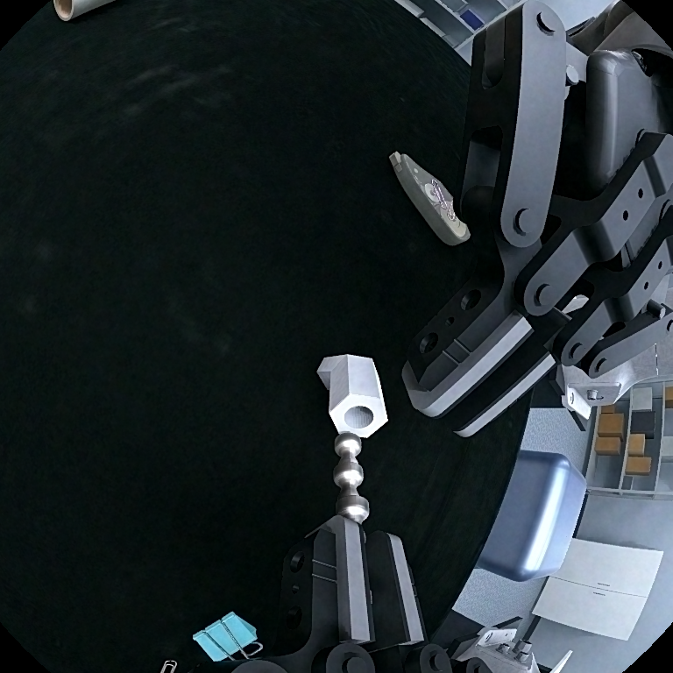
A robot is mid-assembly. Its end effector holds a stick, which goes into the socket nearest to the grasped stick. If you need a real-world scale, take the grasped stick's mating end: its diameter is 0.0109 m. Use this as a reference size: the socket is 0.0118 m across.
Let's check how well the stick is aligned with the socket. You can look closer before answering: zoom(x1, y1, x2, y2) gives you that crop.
zoom(300, 390, 430, 520)
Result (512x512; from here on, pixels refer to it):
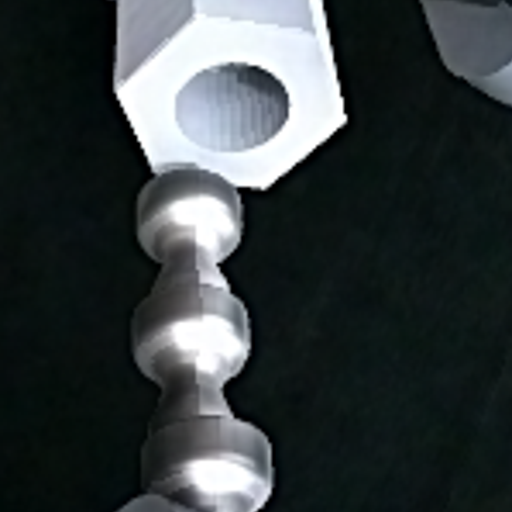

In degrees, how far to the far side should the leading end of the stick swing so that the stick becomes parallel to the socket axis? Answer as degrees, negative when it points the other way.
0

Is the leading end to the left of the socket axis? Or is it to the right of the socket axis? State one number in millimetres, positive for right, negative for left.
-5.0

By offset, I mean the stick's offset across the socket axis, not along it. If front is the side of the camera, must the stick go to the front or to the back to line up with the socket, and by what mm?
To the front, 10.8 mm.

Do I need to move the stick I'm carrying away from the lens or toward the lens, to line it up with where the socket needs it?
I need to move it toward the lens.
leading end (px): (188, 203)
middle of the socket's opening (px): (232, 109)
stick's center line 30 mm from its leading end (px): (193, 437)
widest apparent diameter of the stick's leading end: 105 px
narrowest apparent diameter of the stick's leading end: 74 px
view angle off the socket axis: 40°
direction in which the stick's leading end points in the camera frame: [0.01, -0.42, 0.91]
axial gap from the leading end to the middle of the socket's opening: 2.2 mm
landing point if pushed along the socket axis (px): (188, 189)
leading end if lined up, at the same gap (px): (233, 123)
